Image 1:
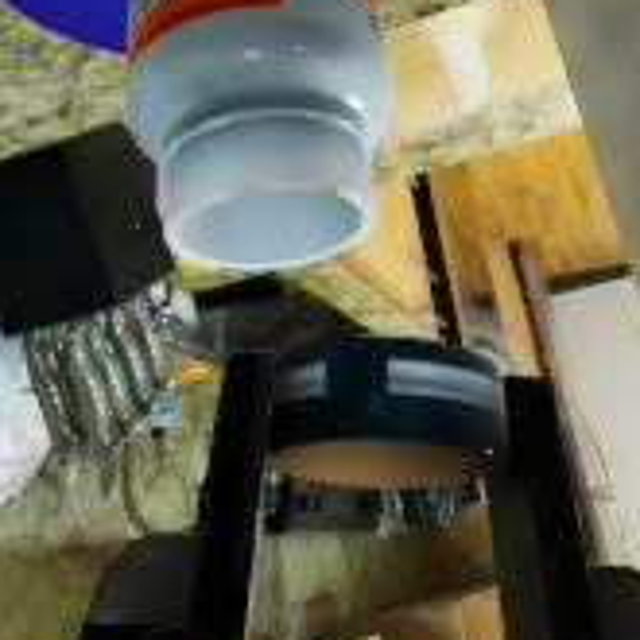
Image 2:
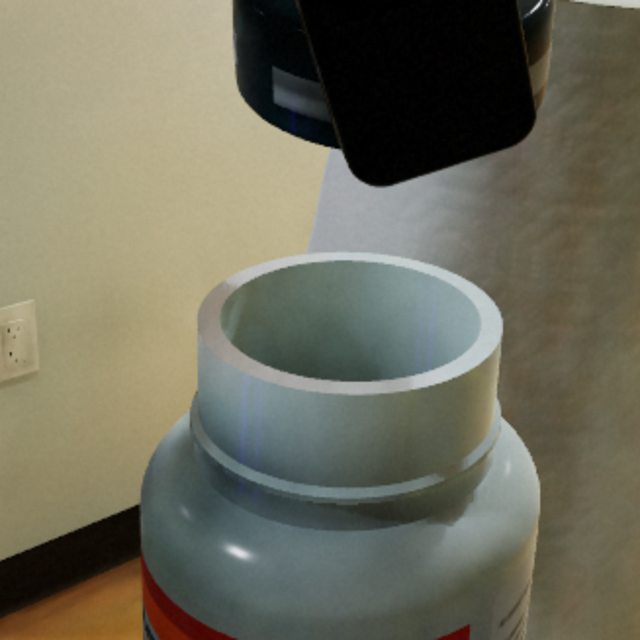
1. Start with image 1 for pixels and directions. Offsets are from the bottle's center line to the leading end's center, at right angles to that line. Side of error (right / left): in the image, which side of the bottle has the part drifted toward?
Right
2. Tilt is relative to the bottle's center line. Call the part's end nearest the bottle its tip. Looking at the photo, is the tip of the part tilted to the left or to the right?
To the right.
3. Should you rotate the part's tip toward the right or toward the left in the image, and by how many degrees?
Toward the left, 10°
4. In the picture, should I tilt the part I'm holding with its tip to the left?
Yes
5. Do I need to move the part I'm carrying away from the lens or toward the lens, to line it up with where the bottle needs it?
I need to move it toward the lens.
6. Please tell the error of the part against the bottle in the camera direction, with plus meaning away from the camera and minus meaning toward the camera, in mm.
+9.2 mm
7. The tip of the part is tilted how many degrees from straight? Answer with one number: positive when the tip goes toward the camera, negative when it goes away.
-5°
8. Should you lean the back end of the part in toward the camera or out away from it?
away
